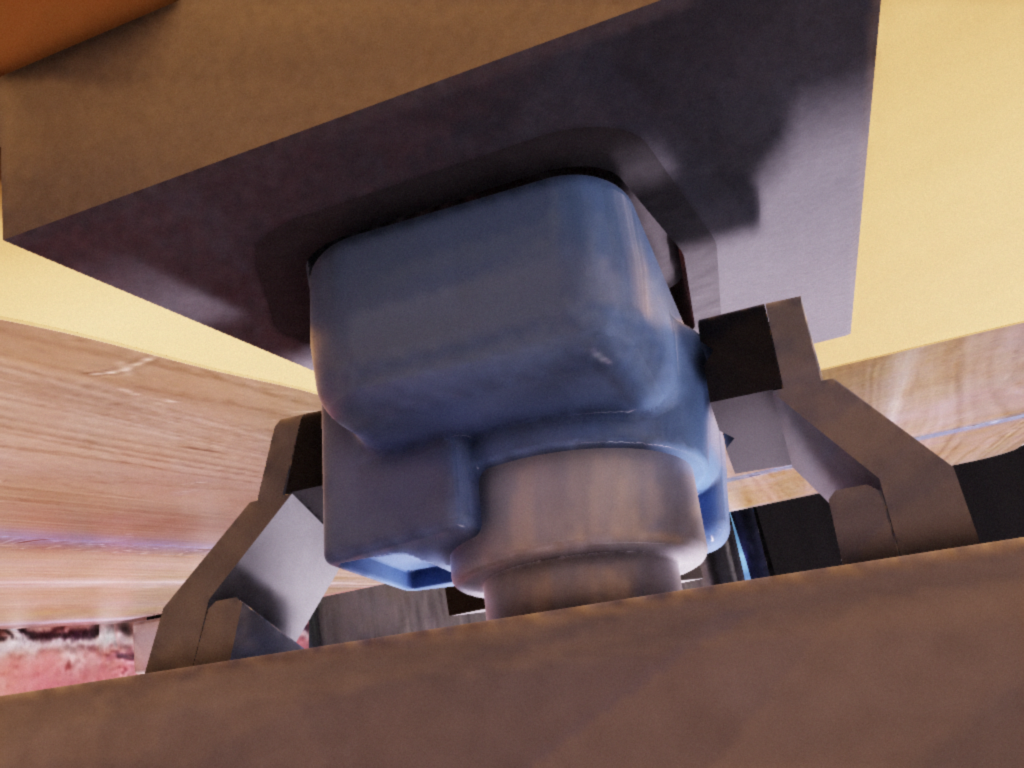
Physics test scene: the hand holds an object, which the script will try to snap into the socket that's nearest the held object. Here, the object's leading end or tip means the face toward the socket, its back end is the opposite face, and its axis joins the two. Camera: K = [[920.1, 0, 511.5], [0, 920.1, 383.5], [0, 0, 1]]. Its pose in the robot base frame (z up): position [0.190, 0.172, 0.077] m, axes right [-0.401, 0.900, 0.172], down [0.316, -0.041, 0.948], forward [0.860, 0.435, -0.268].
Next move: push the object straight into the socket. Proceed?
No. Swing the object's back end 3.7° to the right and 8.1° further from the camera, pivoting on its leading end. Shift the object 5.6 mm further from the camera. Then guide it straight in.
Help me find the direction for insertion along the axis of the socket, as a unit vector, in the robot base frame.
[0.00, 0.00, -1.00]
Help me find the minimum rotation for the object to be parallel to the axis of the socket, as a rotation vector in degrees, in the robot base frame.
[-7, 5, 0]
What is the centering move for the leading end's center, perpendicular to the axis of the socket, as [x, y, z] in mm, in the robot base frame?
[5.1, 2.3, 0.0]
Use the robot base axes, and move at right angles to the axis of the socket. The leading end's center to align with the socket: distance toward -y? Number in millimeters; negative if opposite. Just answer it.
-2.3
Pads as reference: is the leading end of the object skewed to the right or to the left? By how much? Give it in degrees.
Left, 0.4°
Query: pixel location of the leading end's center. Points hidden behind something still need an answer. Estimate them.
(527,337)
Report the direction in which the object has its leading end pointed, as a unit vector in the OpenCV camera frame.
[-0.10, -0.91, 0.40]
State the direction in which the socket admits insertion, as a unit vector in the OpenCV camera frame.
[-0.17, -0.95, 0.27]
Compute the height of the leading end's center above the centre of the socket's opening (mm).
7.1 mm
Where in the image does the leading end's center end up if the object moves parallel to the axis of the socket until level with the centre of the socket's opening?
(519,297)
